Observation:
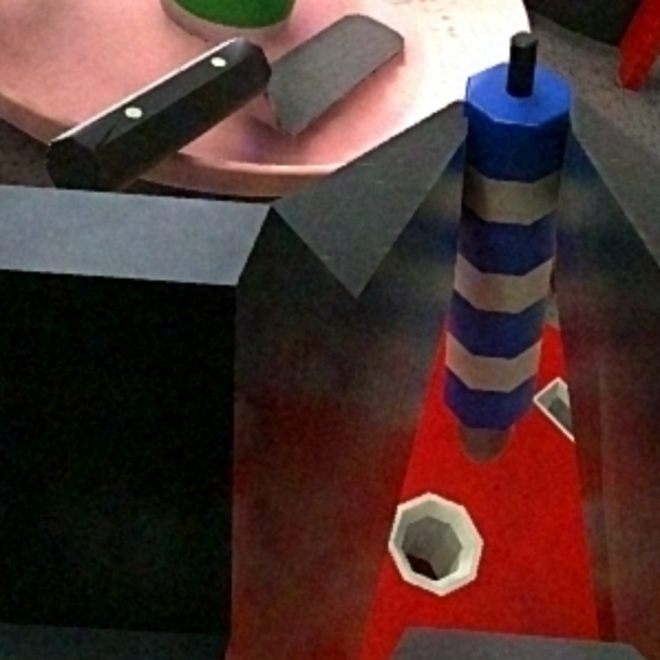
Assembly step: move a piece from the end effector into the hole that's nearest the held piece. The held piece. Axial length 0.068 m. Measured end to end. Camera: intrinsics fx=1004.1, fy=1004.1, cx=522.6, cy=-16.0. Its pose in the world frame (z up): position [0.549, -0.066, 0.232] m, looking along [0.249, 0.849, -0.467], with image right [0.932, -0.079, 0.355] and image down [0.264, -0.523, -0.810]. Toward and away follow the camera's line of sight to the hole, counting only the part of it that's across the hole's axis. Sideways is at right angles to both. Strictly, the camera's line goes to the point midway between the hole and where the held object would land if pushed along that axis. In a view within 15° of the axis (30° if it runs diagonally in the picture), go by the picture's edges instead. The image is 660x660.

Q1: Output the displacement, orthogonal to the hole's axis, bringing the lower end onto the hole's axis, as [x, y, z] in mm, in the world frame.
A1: [-0.5, -2.6, 0.0]
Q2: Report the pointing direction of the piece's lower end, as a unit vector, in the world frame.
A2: [0.27, -0.04, -0.96]
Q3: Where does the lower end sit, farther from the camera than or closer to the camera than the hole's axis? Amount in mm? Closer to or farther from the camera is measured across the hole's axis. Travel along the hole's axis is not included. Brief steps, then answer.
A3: Lower end at (482, 446), hole at (435, 542)
Gap along the axis ≈ 19.9 mm
Pushed straight in, it lands at (438, 525)
Its miss has a component of 15.7 px farther from the camera
Scale that way ≈ 6.2 px/mm
Offset = 15.7 / 6.2 = 2.5 mm
Answer: 2.5 mm farther
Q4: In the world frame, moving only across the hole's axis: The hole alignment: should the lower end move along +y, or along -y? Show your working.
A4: Move right ≈ 0.9 mm, along [0.88, -0.48, 0.00]
Move farther from the camera ≈ -2.5 mm, along [0.48, 0.88, 0.00]
y: 0.9 × -0.48 + -2.5 × 0.88 = -2.6 mm
Answer: -y
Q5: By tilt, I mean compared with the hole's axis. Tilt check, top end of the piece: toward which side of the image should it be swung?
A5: Right
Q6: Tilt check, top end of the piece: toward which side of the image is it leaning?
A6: Left
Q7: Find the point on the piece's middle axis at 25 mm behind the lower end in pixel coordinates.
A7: (495, 320)
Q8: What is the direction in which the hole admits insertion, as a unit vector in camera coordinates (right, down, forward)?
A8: [-0.35, 0.81, 0.47]
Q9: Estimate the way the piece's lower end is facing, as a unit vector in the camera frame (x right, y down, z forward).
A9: [-0.09, 0.87, 0.48]
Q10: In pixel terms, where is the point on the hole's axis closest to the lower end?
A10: (480, 463)
